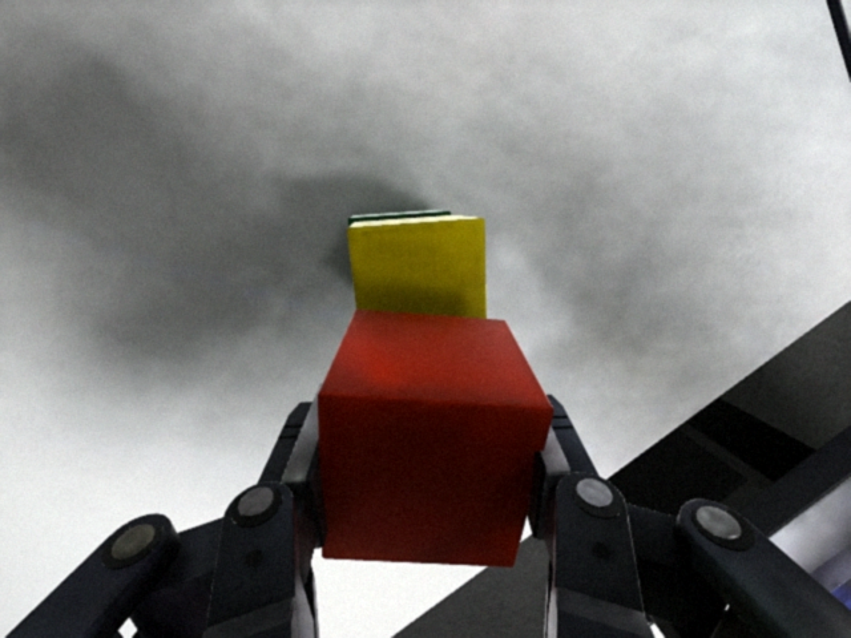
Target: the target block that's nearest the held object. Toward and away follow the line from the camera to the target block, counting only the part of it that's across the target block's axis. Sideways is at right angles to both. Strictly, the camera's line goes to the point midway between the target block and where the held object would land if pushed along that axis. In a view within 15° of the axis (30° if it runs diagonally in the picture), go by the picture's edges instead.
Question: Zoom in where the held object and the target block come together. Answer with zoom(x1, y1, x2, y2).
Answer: zoom(240, 190, 630, 580)
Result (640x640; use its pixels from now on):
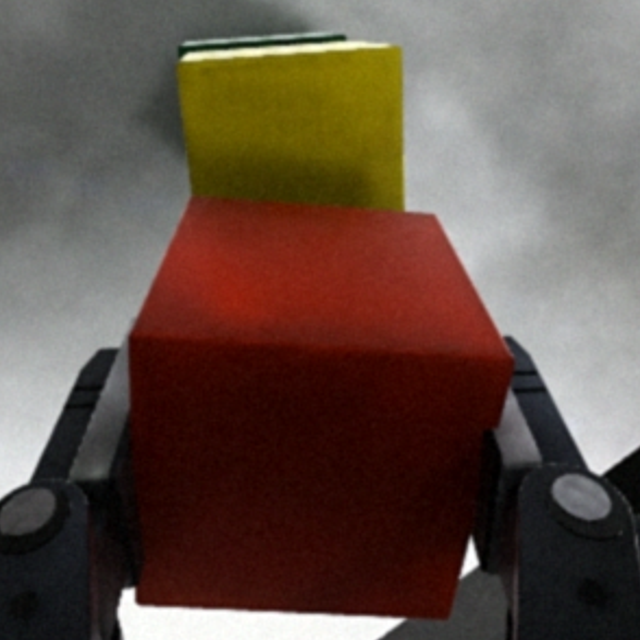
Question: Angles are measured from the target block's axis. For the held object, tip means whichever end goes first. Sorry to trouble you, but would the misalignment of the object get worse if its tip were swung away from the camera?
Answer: No
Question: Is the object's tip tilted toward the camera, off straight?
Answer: Yes.
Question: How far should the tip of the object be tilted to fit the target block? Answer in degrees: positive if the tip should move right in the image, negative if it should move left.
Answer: -9°
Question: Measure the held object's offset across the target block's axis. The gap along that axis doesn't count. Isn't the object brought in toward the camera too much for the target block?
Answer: No
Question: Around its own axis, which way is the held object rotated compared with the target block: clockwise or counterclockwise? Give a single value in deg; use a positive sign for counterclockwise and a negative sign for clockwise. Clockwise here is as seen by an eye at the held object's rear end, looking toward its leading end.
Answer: -8
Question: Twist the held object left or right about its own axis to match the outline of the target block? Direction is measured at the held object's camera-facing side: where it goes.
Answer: left
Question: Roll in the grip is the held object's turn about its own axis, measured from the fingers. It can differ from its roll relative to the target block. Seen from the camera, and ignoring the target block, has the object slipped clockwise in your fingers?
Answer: Yes
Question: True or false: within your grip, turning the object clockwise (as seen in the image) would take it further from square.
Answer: True
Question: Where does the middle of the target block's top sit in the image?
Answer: (298, 166)
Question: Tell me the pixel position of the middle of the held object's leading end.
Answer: (303, 310)
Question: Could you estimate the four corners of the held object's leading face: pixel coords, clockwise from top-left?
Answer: (189, 193), (437, 212), (401, 410), (186, 397)
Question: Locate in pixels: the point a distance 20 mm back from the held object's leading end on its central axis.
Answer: (305, 368)
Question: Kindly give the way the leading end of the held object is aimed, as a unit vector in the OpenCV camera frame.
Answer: [-0.01, -0.38, 0.92]
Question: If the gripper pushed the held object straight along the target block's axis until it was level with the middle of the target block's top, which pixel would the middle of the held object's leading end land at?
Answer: (294, 280)
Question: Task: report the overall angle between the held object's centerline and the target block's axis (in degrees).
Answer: 9
